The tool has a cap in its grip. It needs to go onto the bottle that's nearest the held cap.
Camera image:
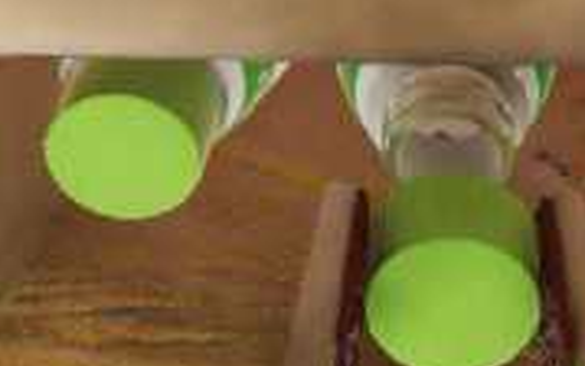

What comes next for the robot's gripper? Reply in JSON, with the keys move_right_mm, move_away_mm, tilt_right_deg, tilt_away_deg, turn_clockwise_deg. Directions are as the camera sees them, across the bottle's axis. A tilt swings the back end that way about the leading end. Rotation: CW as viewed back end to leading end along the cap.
{"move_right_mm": -0.1, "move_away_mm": -5.7, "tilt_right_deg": 0, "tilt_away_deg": 3, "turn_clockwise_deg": 0}
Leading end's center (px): (451, 242)
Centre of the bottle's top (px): (448, 161)
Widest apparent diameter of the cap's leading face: 172 px
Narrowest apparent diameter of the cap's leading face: 139 px
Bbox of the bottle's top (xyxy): [385, 110, 510, 211]
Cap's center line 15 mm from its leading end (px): (452, 304)
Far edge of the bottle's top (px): (449, 211)
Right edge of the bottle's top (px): (512, 160)
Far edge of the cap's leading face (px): (452, 310)
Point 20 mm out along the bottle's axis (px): (450, 237)
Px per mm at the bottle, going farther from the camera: 4.1
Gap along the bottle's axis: 15.2 mm
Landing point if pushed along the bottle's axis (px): (449, 184)
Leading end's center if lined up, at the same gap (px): (449, 217)
